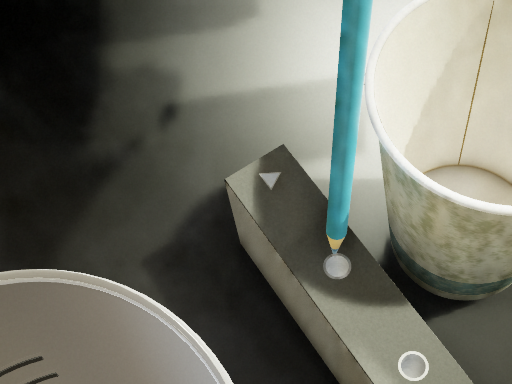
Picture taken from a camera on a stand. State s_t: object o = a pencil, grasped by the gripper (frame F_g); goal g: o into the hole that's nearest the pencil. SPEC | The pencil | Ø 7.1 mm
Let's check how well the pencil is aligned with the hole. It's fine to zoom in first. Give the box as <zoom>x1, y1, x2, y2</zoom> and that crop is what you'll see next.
<zoom>270, 180, 370, 280</zoom>
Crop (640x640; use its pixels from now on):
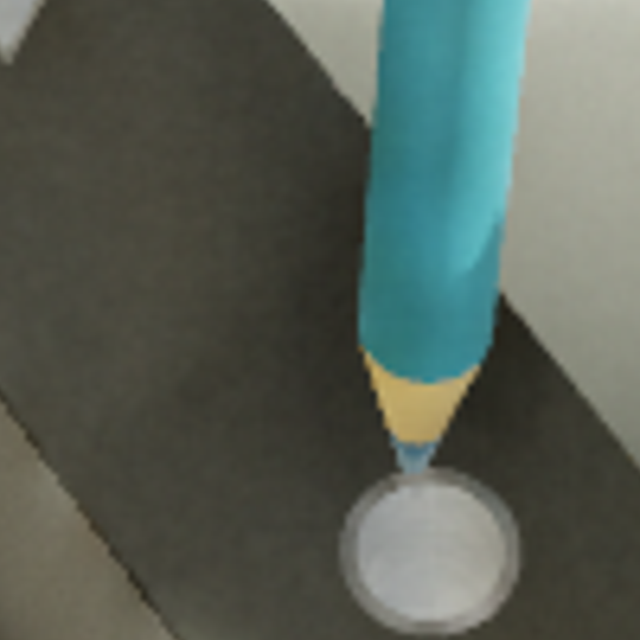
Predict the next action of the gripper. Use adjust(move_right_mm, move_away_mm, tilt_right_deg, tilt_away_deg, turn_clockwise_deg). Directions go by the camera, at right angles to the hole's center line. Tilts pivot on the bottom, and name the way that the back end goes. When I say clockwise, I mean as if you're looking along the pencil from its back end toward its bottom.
adjust(1.0, -3.9, -3, -8, 0)
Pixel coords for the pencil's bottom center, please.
[412, 468]
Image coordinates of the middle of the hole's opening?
[430, 551]
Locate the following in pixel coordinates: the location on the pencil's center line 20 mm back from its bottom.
[430, 271]
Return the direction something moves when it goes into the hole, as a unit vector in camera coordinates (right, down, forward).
[0.09, 0.46, 0.88]
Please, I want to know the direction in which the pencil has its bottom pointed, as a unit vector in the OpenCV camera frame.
[0.03, 0.58, 0.82]
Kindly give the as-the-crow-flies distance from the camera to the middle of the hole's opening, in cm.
28.6 cm
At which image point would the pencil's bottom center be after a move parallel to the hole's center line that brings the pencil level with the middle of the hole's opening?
[412, 485]
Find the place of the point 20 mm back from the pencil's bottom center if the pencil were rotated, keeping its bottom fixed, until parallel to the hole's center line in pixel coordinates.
[412, 316]
